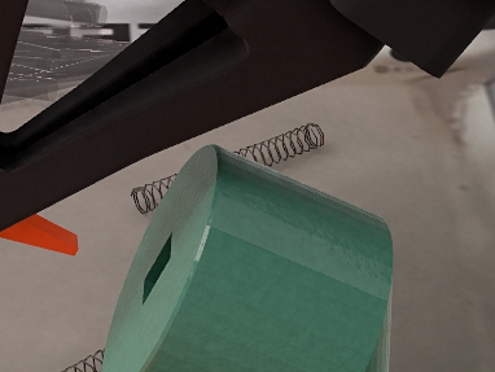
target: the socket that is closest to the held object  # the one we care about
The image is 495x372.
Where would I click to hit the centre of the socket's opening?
[157, 269]
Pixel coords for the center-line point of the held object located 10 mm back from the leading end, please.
[27, 222]
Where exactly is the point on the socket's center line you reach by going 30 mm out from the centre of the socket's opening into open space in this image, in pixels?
[1, 203]
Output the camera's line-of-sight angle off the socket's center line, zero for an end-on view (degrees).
78
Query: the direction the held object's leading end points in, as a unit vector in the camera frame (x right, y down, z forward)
[0.87, 0.45, 0.22]
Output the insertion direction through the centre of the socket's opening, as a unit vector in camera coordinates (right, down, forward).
[0.92, 0.39, 0.09]
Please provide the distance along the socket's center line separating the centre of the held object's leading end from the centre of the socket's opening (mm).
14.3
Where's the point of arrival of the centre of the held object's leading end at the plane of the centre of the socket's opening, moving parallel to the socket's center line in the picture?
[147, 276]
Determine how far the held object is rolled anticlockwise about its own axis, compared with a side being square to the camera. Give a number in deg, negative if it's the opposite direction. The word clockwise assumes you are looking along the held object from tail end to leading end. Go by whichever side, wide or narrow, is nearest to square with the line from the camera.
-24
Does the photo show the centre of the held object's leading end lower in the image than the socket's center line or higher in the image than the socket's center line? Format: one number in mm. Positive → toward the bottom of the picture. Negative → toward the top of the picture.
1.9
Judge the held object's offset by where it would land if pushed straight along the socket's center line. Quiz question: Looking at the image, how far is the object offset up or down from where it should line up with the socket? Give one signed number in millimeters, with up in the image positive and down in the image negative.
-1.9 mm
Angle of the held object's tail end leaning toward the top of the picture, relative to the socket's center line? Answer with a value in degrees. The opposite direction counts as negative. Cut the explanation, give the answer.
4
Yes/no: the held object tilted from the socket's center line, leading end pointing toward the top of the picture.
No
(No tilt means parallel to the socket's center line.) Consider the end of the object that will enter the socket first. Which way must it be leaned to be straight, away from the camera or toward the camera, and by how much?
Toward the camera, 8°
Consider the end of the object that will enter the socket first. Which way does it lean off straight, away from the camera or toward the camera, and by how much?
Away from the camera, 8°
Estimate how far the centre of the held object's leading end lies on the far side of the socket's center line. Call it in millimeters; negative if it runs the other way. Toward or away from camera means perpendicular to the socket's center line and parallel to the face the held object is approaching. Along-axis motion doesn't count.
5.0
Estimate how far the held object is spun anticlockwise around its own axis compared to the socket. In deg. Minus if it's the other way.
8
